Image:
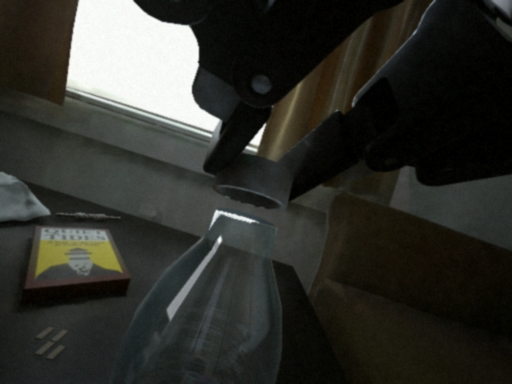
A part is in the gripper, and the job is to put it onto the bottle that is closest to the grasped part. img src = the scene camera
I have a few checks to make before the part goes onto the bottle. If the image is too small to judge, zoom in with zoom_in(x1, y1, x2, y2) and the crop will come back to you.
zoom_in(170, 130, 310, 270)
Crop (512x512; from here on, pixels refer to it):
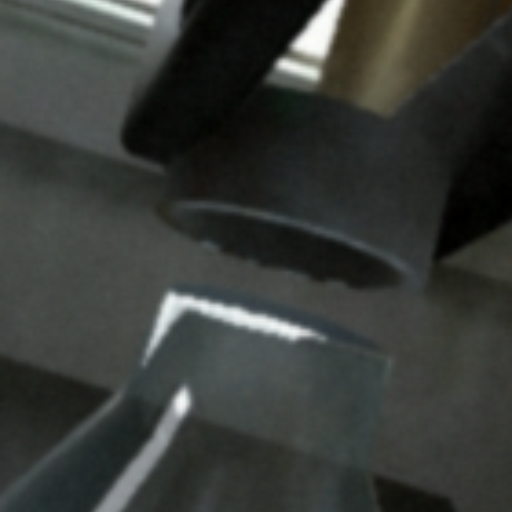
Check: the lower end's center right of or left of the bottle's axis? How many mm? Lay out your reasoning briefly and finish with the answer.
Lower end at (289, 251), bottle at (280, 321)
Gap along the axis ≈ 7.6 mm
Pushed straight on, it lands at (267, 318)
Its miss has a component of 13.5 px left
Scale that way ≈ 9.3 px/mm
Offset = 13.5 / 9.3 = 1.5 mm
Final answer: Left, 1.5 mm
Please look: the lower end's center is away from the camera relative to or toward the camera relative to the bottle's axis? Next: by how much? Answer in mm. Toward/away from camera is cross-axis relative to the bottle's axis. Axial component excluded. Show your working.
Lower end at (289, 251), bottle at (280, 321)
Gap along the axis ≈ 7.6 mm
Pushed straight on, it lands at (267, 318)
Its miss has a component of 1.2 px toward the camera
Scale that way ≈ 1.66 px/mm
Offset = 1.2 / 1.66 = 0.7 mm
Final answer: Toward, 0.7 mm
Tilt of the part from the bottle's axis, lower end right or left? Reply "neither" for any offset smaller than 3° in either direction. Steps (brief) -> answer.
Lower end at (289, 251)
10 mm back along its center line: (313, 165)
If it were straight, that would be at (318, 161)
The difference has a component of 3.2 px left
At about 9.28 px/mm, that's 3.2 / 9.28 = 0.3 mm
Its back end leans asin(0.3 / 10) = 2° that way, so its lower end points right
Final answer: neither
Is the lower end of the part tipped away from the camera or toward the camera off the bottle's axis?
Toward
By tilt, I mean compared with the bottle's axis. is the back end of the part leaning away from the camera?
yes
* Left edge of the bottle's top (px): (168, 285)
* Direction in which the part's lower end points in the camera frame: [-0.26, 0.94, -0.22]
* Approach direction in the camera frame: [-0.31, 0.95, 0.04]
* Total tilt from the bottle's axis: 16°
